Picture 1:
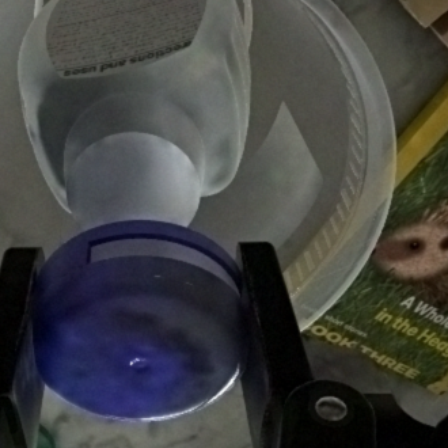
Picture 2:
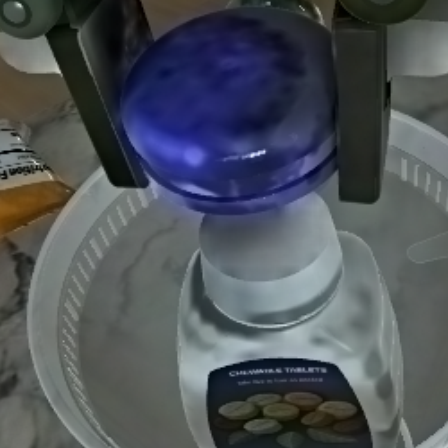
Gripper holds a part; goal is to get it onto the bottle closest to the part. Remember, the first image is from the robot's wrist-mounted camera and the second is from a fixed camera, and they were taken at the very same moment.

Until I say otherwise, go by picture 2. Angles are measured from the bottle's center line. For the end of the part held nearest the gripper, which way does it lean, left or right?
left
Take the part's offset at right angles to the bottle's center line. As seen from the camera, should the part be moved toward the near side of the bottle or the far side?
far
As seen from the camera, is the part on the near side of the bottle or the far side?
near
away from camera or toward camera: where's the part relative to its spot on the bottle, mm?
toward camera, 4.7 mm
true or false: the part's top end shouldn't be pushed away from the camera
false
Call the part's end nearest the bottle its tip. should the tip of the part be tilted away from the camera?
no
